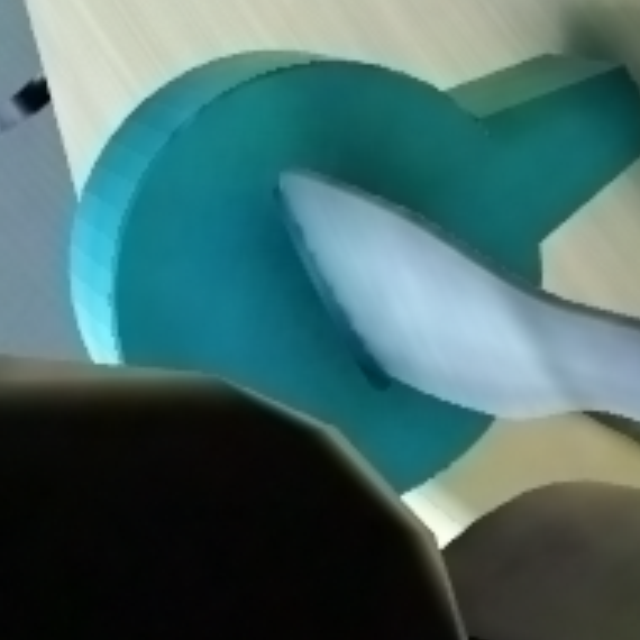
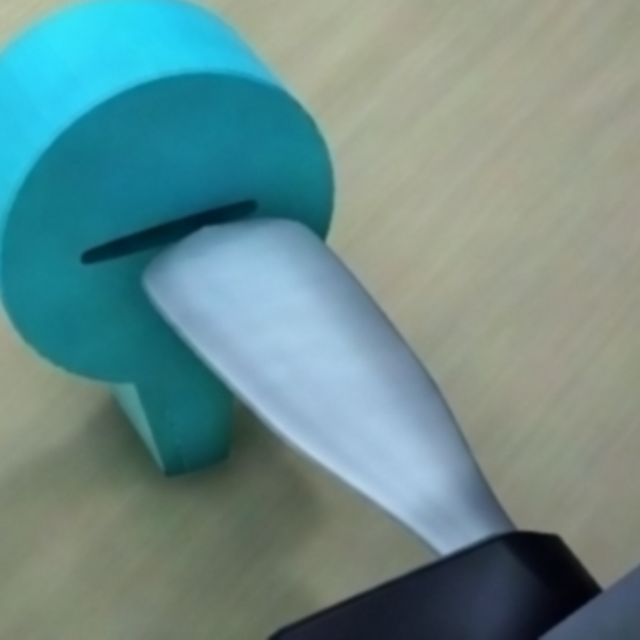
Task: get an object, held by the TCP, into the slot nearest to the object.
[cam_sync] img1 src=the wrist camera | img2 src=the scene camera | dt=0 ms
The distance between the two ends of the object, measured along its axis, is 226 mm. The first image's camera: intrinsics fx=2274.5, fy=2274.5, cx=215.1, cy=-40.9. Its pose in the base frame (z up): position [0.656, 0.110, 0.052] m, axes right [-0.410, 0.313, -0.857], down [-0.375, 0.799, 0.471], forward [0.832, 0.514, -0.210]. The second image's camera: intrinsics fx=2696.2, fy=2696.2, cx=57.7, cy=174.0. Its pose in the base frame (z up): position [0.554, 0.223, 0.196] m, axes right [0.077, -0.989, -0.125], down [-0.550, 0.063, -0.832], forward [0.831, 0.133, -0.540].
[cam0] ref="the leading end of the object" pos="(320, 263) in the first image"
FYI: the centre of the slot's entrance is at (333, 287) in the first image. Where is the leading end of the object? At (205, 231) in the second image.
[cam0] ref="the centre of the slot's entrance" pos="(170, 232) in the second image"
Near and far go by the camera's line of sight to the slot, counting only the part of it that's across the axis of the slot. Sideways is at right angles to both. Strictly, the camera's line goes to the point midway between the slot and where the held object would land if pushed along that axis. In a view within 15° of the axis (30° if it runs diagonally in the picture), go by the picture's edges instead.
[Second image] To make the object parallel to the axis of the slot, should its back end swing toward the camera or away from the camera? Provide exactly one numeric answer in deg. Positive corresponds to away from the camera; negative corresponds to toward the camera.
-3
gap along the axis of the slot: 0.29 cm
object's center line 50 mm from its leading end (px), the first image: (525, 324)
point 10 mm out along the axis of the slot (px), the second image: (201, 274)
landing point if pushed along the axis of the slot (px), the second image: (196, 220)
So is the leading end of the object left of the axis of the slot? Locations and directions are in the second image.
no
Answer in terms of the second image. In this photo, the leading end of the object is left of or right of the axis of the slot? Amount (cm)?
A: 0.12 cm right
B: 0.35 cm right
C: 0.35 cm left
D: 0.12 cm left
B
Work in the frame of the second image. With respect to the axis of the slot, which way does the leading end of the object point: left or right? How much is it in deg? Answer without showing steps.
left, 1°
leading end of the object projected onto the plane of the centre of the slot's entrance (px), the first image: (311, 259)
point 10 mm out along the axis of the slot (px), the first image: (364, 304)
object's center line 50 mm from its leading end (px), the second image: (400, 473)
